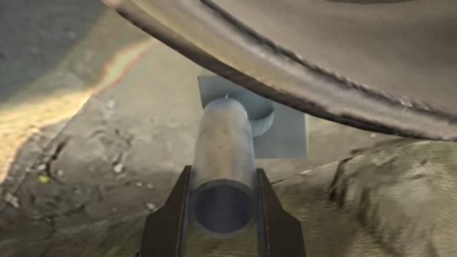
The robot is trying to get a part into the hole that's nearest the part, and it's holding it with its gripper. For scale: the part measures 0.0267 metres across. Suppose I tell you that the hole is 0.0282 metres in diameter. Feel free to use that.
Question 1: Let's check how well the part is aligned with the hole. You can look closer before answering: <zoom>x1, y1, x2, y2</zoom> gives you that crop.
<zoom>110, 40, 310, 240</zoom>
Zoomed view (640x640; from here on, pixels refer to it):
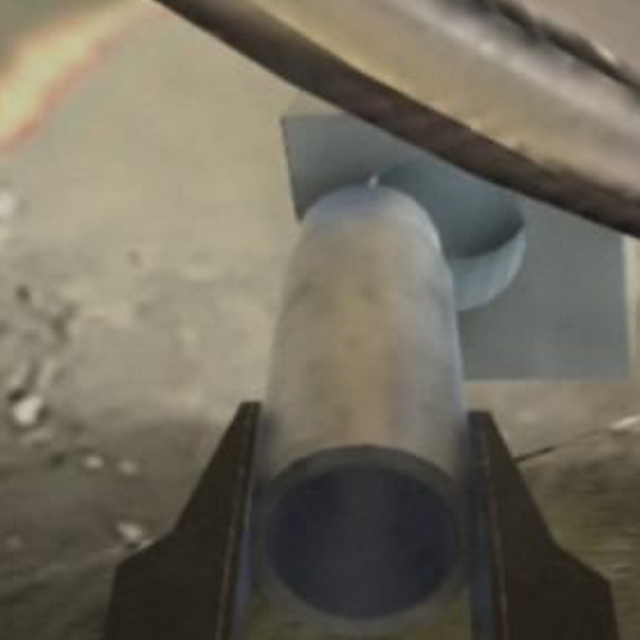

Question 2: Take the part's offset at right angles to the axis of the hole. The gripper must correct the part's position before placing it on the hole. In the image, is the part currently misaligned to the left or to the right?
To the left

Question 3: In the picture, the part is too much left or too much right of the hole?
Too much left

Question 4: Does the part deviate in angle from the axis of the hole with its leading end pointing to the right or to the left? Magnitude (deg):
left, 10 degrees

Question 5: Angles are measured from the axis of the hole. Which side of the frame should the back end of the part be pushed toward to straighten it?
Left

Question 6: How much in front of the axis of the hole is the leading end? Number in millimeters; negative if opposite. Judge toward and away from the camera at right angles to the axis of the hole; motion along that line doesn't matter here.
-6.0
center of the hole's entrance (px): (437, 234)
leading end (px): (366, 251)
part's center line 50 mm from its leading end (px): (364, 413)
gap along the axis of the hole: 3.7 mm
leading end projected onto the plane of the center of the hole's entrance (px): (370, 242)
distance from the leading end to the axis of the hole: 11.4 mm
